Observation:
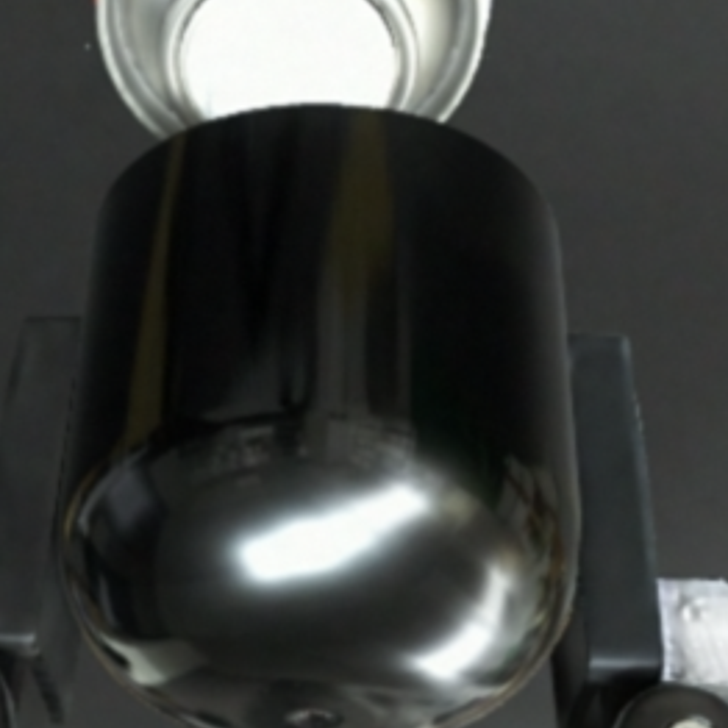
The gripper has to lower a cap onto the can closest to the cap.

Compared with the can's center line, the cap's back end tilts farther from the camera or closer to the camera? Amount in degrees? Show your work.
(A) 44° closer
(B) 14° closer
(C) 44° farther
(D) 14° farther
Leading end at (322, 262)
50 mm back along its center line: (314, 693)
If it were straight, that would be at (312, 628)
The difference has a component of 78.1 px farther from the camera
At about 6.59 px/mm, that's 78.1 / 6.59 = 11.9 mm
Its back end leans asin(11.9 / 50) = 14° that way, so its leading end points closer to the camera
Final answer: D

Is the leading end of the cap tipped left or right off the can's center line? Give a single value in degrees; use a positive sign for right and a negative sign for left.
-1

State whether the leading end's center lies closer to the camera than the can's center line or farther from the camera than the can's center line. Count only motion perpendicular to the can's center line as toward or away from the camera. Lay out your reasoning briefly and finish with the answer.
Leading end at (322, 262), can at (281, 128)
Gap along the axis ≈ 11.1 mm
Pushed straight on, it lands at (324, 204)
Its miss has a component of 73.3 px farther from the camera
Scale that way ≈ 6.92 px/mm
Offset = 73.3 / 6.92 = 10.6 mm
Final answer: Farther
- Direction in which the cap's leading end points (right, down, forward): [0.05, -0.80, 0.60]
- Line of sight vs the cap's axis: 53°
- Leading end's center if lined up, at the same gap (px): (277, 185)
